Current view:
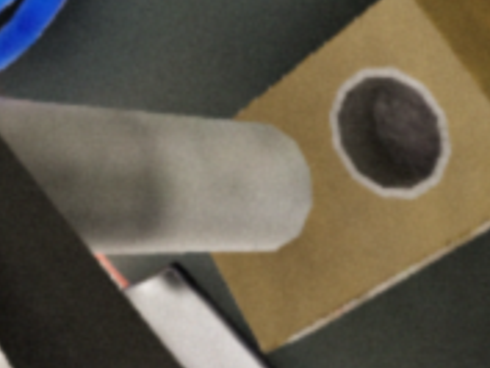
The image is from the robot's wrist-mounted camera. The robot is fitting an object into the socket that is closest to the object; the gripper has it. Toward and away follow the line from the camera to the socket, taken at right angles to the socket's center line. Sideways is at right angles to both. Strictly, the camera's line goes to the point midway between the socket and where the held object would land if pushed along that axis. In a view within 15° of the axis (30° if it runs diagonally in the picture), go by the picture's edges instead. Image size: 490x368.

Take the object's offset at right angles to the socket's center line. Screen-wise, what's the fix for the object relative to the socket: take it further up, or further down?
Take it further up on the screen.
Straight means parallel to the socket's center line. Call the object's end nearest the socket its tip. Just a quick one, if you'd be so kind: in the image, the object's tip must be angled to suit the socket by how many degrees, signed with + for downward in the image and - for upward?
-9.9°
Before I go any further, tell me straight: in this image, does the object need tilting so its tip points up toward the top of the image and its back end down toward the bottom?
Yes
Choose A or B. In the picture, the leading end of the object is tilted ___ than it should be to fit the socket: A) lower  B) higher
A
